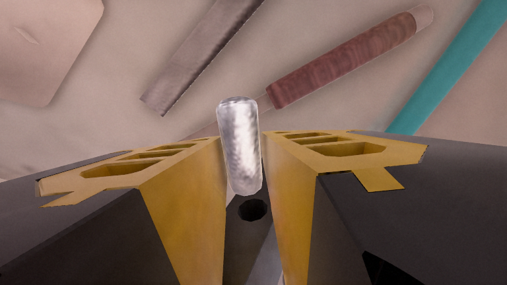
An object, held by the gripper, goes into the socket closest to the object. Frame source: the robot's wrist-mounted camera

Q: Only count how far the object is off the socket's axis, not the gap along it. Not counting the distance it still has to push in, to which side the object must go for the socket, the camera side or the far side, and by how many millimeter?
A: To the far side, 5.2 mm.
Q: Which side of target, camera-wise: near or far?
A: Near.
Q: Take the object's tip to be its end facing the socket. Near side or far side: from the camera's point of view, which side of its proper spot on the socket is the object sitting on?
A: Near side
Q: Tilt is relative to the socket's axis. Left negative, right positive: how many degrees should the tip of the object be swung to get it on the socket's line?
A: 4°
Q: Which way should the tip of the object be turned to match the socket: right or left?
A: Right
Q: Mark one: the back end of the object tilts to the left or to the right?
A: right
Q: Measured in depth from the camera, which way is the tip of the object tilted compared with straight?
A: Away from the camera
